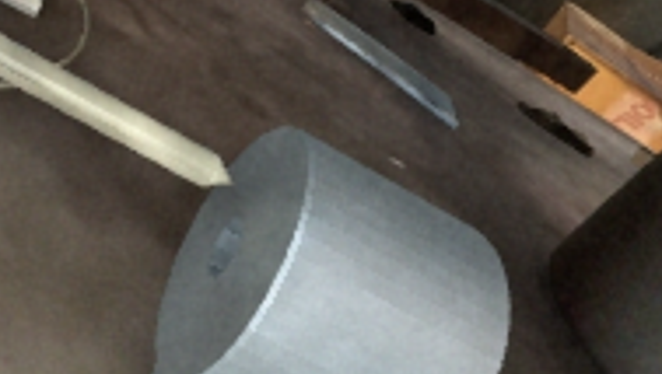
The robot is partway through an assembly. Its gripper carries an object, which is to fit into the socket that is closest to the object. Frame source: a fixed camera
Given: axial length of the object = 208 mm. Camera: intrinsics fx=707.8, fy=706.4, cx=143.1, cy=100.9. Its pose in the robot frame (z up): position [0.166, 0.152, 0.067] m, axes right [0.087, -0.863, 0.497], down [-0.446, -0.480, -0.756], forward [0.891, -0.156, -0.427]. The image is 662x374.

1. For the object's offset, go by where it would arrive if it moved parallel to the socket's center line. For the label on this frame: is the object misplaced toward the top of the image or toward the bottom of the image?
Top
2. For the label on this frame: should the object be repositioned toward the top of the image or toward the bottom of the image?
Bottom
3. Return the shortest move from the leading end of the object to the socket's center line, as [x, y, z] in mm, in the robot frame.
[-3.3, 0.0, -5.8]
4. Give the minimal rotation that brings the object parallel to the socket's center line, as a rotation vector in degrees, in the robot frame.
[-1, 0, -1]
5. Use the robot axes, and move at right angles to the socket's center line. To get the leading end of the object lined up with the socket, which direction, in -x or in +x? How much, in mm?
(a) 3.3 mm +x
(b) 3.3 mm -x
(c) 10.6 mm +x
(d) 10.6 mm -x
b
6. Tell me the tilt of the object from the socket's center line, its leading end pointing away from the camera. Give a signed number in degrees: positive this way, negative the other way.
1
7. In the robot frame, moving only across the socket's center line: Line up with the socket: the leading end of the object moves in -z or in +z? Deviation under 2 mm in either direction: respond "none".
-z
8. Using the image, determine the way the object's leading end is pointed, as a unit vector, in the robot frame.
[0.01, -1.00, -0.01]
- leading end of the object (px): (231, 183)
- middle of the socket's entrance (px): (225, 247)
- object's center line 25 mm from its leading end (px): (34, 74)
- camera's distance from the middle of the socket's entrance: 8.2 cm
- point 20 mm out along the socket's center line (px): (68, 164)
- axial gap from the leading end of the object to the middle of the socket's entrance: 2.8 mm
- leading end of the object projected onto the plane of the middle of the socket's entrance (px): (252, 194)
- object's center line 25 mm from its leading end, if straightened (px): (34, 75)
